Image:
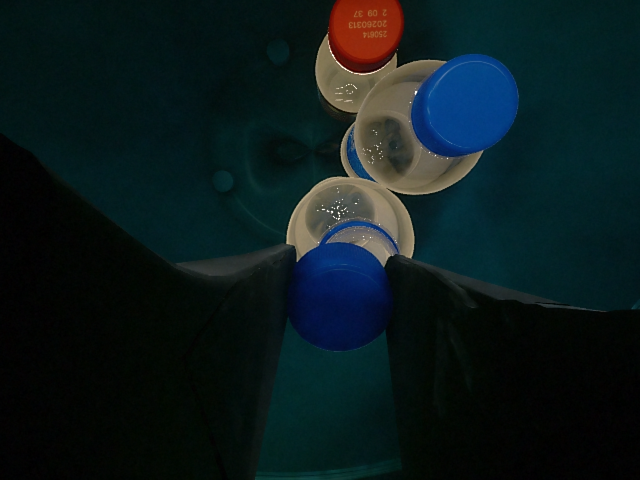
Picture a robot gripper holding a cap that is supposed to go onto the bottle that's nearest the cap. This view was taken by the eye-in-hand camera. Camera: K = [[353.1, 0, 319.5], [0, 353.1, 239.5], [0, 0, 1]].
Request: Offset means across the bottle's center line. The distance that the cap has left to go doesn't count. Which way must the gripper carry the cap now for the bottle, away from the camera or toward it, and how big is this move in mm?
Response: Toward the camera, 1.3 mm.

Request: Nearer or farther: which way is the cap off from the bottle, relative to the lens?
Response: Farther

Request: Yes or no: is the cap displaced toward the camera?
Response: No

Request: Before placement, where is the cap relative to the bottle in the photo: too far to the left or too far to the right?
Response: It's too far to the left.

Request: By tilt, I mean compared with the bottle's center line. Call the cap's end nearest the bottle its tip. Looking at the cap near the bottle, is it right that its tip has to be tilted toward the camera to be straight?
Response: No
